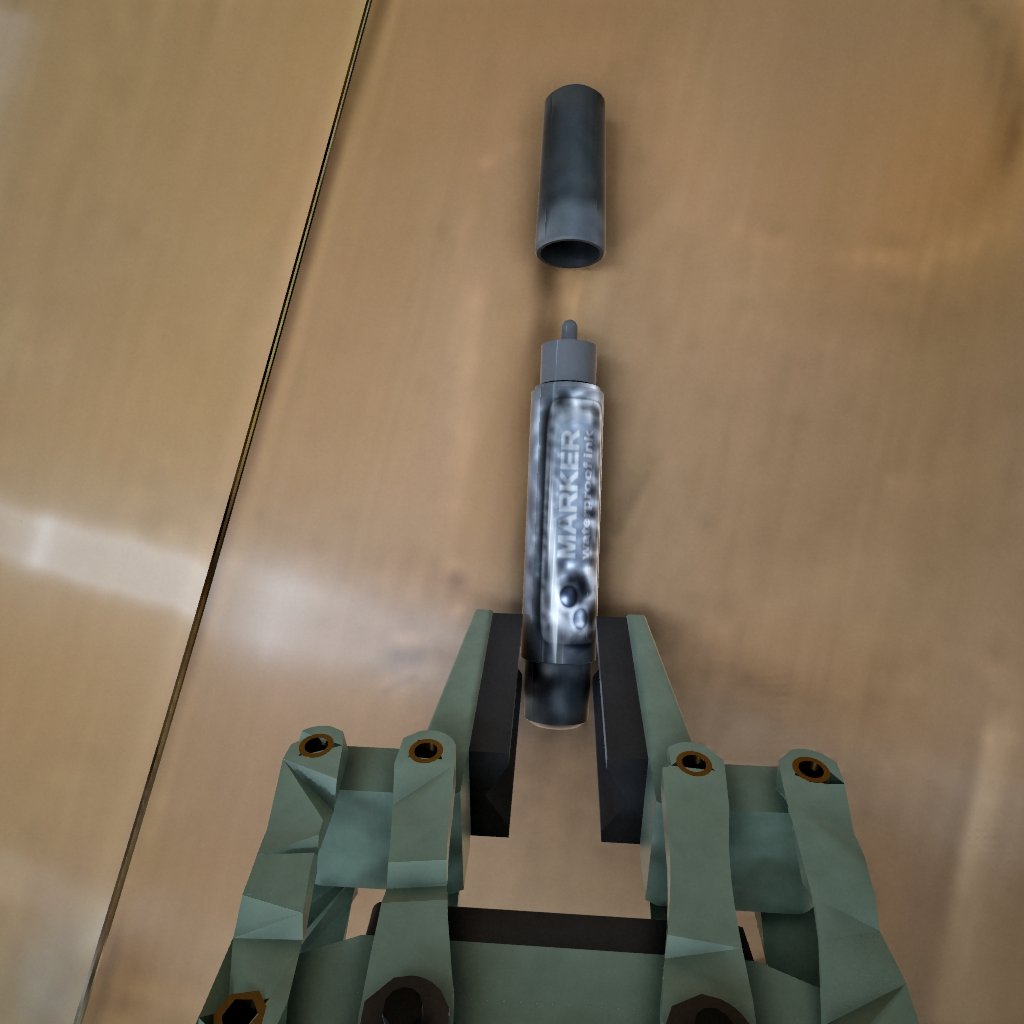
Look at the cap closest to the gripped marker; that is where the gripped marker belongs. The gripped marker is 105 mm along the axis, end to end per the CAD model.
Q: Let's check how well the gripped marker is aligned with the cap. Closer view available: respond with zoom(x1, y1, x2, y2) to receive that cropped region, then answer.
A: zoom(350, 120, 730, 500)
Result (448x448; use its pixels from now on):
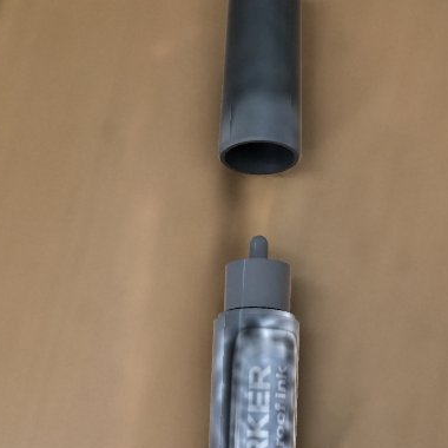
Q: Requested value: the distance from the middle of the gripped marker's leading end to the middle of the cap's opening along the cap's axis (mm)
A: 19
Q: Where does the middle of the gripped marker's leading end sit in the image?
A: x=259, y=235
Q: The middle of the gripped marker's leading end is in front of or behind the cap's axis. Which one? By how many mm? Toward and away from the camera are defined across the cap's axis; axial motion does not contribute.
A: 3 mm in front
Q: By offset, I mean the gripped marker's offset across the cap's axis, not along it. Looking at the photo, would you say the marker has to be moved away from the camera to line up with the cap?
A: Yes
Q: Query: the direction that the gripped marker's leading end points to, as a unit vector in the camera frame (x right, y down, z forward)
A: [0.04, -1.00, 0.04]
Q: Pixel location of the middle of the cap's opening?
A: x=259, y=158
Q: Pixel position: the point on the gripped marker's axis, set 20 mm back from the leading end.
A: x=256, y=324
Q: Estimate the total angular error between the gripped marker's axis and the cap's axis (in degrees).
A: 2
